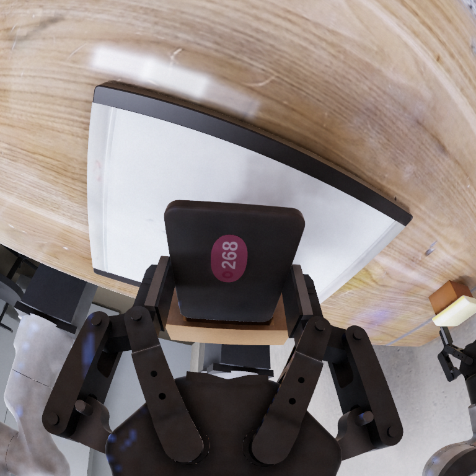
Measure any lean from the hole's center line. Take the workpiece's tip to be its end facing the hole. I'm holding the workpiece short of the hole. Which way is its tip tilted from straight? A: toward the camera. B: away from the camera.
A
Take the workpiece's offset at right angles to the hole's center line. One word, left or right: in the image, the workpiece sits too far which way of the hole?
left
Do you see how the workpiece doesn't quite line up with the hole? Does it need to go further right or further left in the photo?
It needs to go further right.
